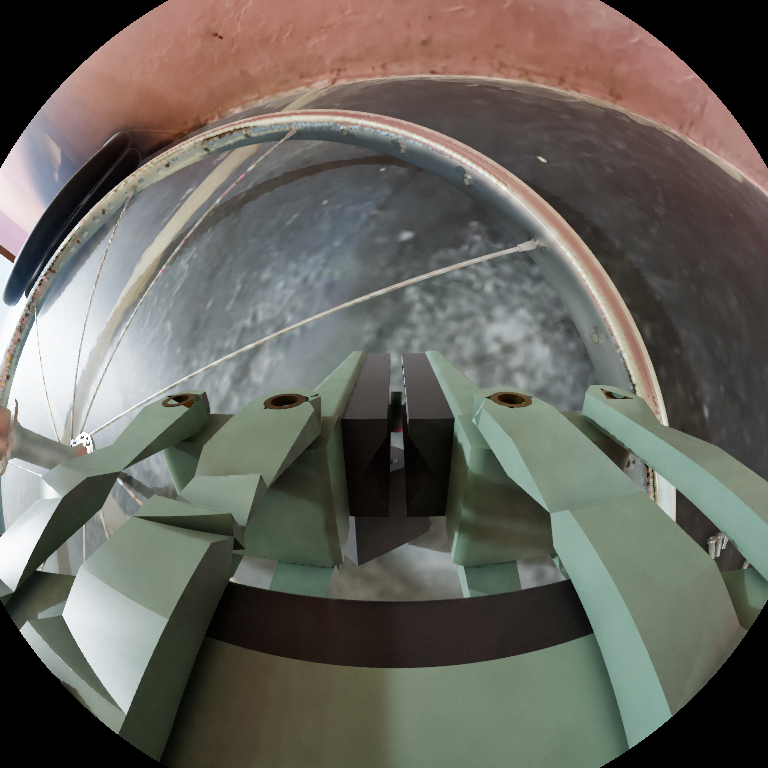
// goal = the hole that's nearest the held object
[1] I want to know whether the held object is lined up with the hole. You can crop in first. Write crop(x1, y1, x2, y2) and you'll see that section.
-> crop(340, 370, 450, 480)
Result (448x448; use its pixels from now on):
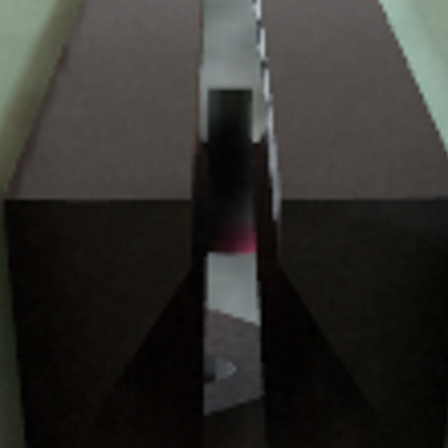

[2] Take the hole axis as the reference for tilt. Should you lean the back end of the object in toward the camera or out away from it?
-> toward

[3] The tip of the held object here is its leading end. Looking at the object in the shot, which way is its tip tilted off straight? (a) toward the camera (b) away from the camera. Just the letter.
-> a

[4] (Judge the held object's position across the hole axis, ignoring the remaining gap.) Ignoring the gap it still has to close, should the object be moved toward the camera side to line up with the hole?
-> Yes

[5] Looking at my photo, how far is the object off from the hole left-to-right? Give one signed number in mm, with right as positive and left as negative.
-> +3.3 mm
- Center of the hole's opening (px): (189, 369)
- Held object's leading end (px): (229, 252)
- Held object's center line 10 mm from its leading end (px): (229, 130)
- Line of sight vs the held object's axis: 82.1°
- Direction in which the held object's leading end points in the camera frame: [0.00, 1.00, -0.02]
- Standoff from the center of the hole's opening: 7.7 mm
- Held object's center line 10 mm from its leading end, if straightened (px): (227, 132)
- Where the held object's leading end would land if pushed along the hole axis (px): (229, 341)
